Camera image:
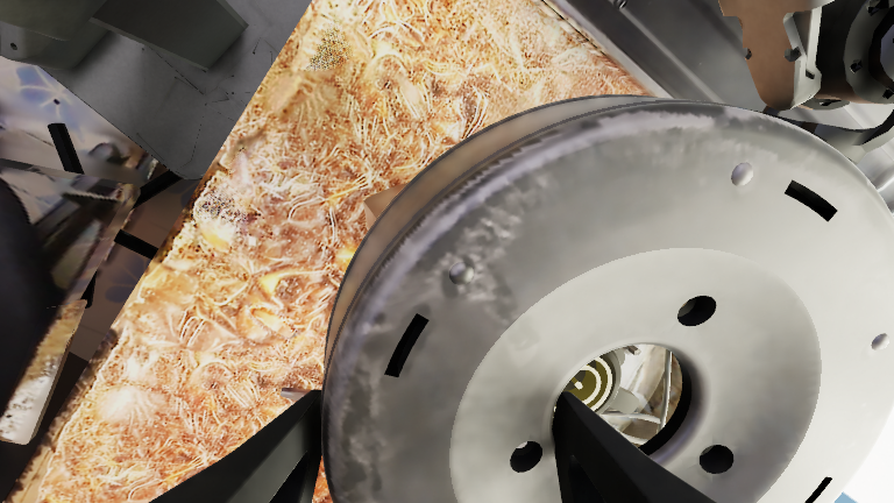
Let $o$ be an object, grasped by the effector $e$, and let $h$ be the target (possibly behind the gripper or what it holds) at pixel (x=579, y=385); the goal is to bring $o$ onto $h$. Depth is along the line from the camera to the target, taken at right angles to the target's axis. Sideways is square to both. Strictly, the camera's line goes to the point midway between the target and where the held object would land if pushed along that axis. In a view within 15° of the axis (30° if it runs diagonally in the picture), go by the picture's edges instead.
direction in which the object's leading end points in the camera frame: [-0.15, -0.32, 0.94]
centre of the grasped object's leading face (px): (586, 364)
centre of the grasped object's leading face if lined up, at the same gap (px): (606, 415)
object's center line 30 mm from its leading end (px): (643, 434)
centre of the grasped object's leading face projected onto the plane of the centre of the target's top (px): (560, 338)
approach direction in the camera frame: [-0.21, -0.26, 0.94]
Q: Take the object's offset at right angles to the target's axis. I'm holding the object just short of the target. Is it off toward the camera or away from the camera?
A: It's off toward the camera.
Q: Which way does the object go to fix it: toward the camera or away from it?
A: Away from the camera, 20.5 mm.
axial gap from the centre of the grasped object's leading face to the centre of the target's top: 17.3 mm
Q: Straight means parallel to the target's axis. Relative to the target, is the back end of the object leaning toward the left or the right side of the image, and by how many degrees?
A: Toward the left side, 5 degrees
